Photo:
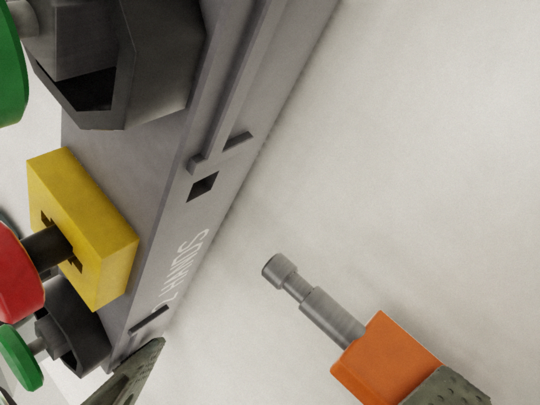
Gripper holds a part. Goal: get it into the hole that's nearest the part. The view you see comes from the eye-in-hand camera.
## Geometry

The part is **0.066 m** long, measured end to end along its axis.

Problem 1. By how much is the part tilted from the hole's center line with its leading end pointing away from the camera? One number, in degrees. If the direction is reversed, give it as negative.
4.8
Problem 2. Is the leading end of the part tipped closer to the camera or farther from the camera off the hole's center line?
farther
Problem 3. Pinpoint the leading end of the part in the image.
[270, 262]
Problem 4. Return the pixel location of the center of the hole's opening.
[202, 186]
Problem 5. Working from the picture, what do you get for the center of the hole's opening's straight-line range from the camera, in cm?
13.1 cm
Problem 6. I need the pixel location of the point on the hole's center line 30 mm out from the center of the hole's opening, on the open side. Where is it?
[273, 267]
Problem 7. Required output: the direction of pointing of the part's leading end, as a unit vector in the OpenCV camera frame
[-0.73, -0.62, 0.29]
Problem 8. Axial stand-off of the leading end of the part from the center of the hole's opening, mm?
28.6 mm
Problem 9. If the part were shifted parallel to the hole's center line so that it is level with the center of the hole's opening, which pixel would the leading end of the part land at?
[202, 185]
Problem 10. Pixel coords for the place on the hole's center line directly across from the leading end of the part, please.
[269, 263]
